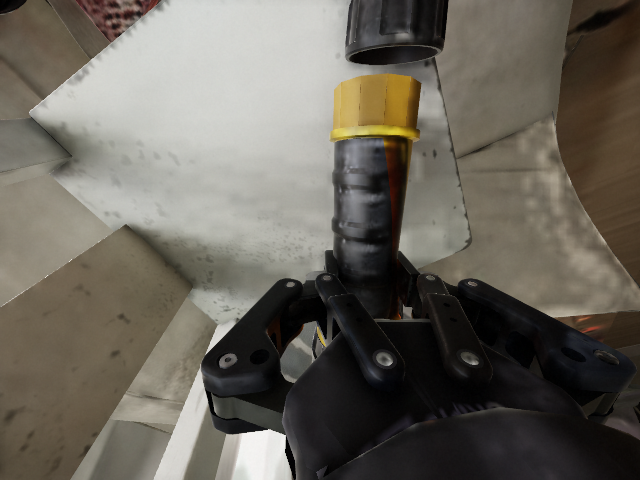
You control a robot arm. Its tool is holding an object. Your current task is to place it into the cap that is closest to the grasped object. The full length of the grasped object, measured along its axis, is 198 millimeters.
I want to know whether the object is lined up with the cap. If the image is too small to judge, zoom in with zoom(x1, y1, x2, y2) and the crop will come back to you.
zoom(180, 0, 550, 370)
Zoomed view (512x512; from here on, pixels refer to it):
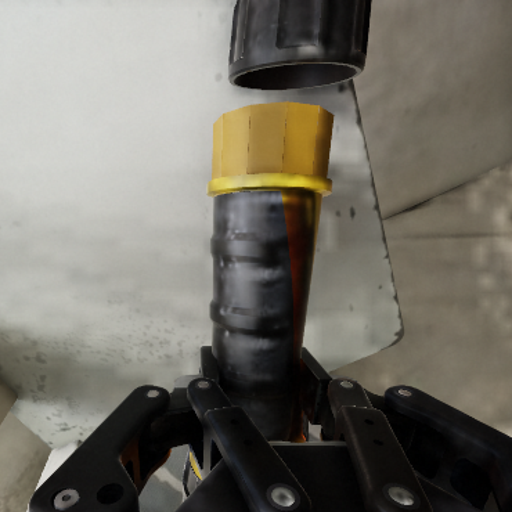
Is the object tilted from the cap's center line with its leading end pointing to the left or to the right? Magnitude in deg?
1 deg left
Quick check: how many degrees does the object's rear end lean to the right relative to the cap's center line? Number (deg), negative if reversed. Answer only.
1
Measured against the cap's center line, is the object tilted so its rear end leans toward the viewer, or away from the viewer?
Toward
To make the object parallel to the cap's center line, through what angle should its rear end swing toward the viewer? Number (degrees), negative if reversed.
-12
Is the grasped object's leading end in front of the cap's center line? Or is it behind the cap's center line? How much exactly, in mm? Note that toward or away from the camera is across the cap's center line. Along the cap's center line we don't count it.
Unclear from this view: somewhere between 20.0 mm in front and 8.0 mm in front. I'd look again from closer, or from another side.
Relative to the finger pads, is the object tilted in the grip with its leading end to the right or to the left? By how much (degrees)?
0 deg
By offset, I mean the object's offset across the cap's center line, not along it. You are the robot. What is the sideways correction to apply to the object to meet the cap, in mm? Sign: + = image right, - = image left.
+6.5 mm
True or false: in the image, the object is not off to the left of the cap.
False
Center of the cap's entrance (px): (292, 78)
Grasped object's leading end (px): (271, 124)
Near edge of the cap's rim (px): (295, 64)
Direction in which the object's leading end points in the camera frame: [0.01, -0.96, -0.28]
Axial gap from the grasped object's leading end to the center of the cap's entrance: 16.6 mm
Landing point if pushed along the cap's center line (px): (275, 72)
